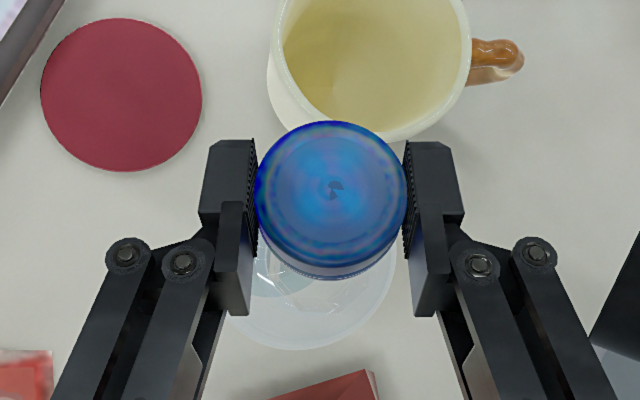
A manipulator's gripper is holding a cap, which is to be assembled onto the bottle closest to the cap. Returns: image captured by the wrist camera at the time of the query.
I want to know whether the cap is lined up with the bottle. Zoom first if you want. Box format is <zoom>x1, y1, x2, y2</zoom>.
<zoom>190, 10, 510, 330</zoom>
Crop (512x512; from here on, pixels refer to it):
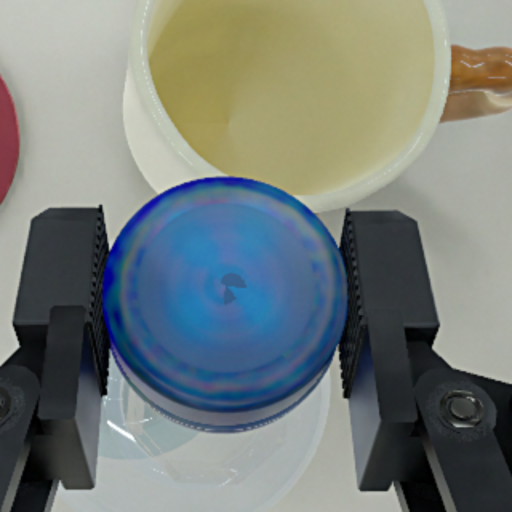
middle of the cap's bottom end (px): (222, 323)
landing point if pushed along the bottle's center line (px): (204, 322)
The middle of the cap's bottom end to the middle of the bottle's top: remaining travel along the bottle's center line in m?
Unclear when looking along the axis: about 0.0050 to 0.0200 m. A look from the side would help.
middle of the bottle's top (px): (213, 406)
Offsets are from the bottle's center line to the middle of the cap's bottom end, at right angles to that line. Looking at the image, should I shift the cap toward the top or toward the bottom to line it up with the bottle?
Shift it toward the bottom of the image.
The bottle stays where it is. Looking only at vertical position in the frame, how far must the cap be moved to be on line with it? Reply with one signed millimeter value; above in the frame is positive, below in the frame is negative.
-13.3 mm
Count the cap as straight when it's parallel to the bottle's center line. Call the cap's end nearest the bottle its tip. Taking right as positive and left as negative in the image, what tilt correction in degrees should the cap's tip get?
-8.6°
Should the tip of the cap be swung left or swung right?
It should be swung left.
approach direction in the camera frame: [-0.17, 0.01, 0.99]
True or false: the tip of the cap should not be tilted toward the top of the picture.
False
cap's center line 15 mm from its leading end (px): (225, 290)
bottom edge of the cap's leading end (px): (223, 434)
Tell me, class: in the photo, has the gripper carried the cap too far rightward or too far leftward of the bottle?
It has carried it too far leftward.
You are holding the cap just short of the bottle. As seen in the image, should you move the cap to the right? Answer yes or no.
Yes
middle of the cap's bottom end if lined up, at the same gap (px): (232, 417)
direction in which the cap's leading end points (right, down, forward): [-0.01, 0.29, 0.96]
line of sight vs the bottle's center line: 11.9 degrees
